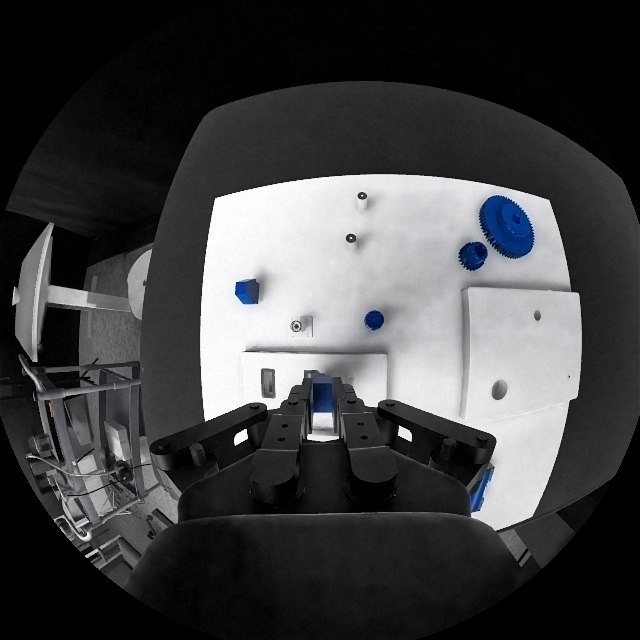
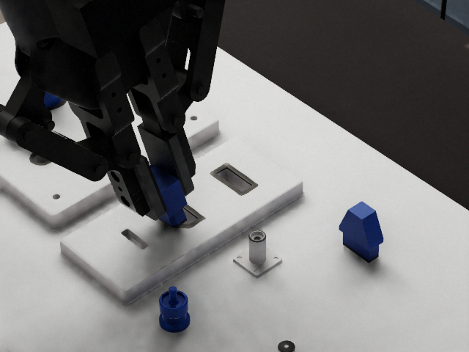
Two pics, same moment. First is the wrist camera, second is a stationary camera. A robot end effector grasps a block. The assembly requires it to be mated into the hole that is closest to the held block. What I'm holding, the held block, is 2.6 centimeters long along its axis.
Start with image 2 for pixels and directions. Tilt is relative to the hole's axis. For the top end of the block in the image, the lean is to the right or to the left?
left
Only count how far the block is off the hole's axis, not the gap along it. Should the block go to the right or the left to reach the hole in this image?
The right
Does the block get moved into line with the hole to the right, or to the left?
right
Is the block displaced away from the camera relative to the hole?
No
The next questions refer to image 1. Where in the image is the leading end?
[322, 383]
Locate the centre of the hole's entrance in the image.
[313, 385]
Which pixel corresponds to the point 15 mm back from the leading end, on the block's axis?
[322, 391]
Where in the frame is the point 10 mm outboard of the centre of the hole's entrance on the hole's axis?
[310, 388]
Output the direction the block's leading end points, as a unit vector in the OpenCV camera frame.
[0.00, -0.09, 1.00]
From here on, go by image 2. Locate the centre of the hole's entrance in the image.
[178, 213]
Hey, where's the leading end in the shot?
[170, 218]
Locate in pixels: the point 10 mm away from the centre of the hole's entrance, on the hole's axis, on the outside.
[177, 198]
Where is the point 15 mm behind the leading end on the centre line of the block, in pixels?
[162, 195]
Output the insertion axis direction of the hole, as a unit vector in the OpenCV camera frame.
[0.02, 0.76, 0.65]
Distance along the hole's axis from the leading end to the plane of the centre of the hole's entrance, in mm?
2.8 mm
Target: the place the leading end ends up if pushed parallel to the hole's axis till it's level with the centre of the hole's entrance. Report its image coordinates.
[171, 222]
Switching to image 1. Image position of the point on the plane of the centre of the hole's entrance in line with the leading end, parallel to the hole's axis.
[322, 382]
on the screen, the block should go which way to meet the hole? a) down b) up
a
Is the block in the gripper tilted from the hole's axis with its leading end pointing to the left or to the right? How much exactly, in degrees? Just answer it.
10 degrees left
